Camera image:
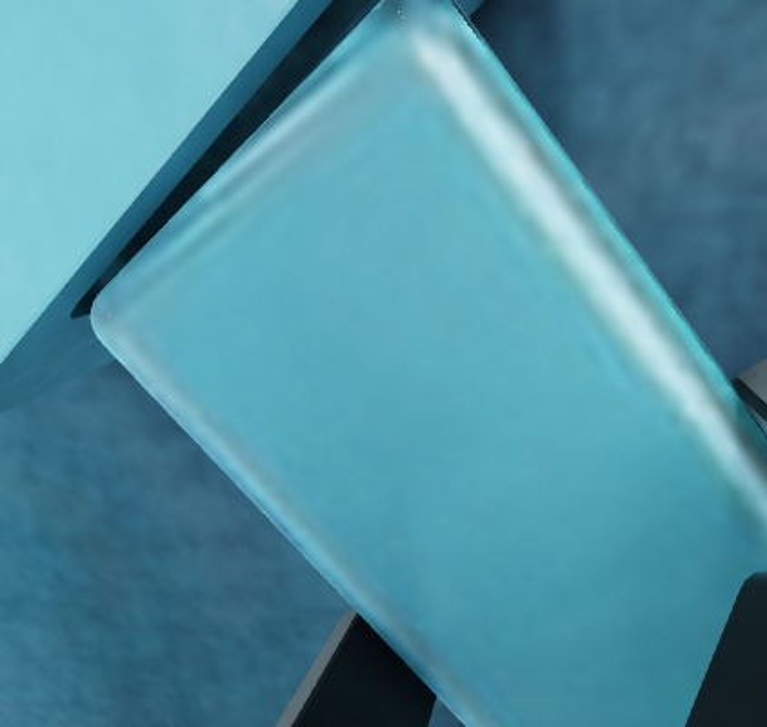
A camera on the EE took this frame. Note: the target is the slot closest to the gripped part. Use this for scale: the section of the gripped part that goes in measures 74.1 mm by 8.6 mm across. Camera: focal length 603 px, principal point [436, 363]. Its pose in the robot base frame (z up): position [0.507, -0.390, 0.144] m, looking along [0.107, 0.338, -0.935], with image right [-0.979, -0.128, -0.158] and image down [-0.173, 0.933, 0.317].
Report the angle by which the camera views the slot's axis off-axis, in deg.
71

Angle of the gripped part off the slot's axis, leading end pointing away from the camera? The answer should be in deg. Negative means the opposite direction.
-2

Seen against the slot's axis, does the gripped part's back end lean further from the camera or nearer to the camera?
further

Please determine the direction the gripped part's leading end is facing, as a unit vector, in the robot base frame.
[0.75, -0.66, 0.03]

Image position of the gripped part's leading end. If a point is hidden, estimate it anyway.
[227, 160]

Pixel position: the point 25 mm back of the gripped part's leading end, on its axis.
[345, 292]

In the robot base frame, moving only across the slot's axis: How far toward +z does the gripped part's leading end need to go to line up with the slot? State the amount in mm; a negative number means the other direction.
-2

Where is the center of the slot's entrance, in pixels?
[219, 155]

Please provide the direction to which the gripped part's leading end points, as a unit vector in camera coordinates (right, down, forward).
[-0.65, -0.74, -0.18]

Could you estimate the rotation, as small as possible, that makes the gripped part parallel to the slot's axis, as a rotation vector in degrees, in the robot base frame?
[1, 1, 2]

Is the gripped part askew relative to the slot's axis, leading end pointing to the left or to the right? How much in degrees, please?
1° right

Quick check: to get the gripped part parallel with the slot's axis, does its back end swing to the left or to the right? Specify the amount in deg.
1° right

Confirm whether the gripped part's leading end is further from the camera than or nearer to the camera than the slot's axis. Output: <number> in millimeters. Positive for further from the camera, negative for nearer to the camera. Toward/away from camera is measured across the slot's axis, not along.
-3

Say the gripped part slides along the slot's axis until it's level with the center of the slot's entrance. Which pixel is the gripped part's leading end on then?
[217, 149]

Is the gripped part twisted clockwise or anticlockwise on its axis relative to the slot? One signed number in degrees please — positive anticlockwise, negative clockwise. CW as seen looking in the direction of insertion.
-1
